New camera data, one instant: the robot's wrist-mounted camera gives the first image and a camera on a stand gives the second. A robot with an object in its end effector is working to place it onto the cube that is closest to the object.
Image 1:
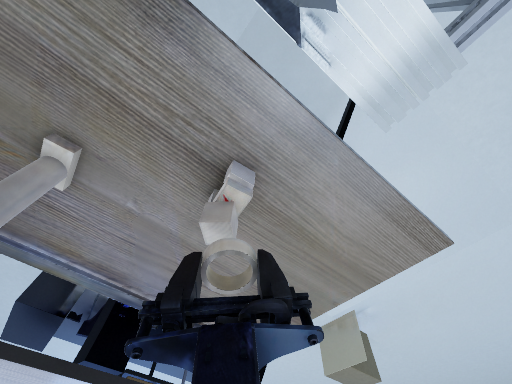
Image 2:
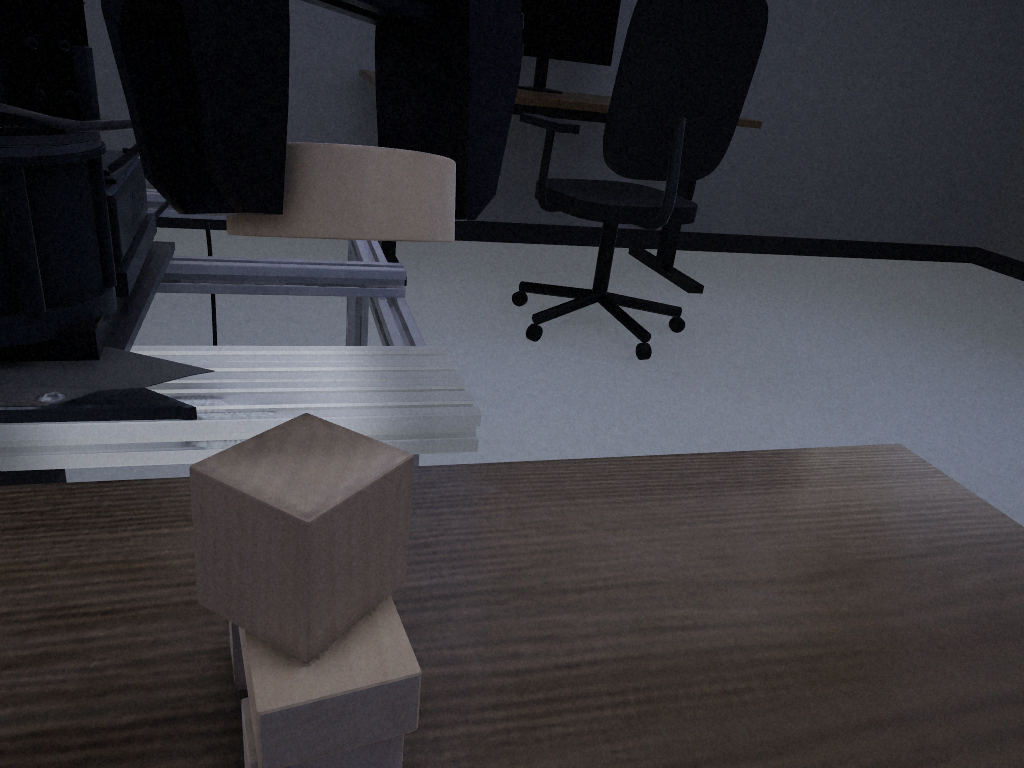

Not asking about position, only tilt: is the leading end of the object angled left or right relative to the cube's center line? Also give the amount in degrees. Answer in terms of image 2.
1° right
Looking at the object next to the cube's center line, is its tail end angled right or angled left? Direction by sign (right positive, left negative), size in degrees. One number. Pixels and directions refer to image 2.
-1
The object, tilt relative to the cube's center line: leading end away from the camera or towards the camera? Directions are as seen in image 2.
Towards
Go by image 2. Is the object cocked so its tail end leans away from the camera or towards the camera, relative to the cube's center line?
Away
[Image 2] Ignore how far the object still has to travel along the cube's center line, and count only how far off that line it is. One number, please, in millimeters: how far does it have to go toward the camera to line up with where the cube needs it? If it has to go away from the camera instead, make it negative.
+18.2 mm
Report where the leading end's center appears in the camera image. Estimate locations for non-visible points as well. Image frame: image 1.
(229, 259)
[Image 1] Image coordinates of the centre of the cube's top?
(217, 233)
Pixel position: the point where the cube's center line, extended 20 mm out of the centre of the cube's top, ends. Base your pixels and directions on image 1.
(213, 250)
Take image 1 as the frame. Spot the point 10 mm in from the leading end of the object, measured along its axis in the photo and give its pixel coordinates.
(229, 268)
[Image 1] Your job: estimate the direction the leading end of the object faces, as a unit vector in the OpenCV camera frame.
[-0.09, -0.39, 0.91]
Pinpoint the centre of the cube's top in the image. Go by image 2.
(306, 458)
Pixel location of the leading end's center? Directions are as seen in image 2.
(344, 238)
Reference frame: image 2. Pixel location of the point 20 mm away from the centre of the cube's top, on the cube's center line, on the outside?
(307, 360)
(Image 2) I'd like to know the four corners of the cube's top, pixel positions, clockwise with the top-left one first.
(187, 463), (307, 409), (417, 454), (306, 522)
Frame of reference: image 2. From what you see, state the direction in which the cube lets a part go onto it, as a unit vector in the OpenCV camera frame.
[-0.11, 0.91, 0.40]
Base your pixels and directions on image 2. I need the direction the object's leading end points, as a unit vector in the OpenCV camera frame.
[-0.03, 0.98, 0.19]
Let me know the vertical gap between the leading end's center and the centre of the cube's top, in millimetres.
37.6
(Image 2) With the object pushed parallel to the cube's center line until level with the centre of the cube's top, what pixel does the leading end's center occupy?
(340, 414)
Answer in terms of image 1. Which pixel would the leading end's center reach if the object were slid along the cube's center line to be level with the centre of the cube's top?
(235, 227)
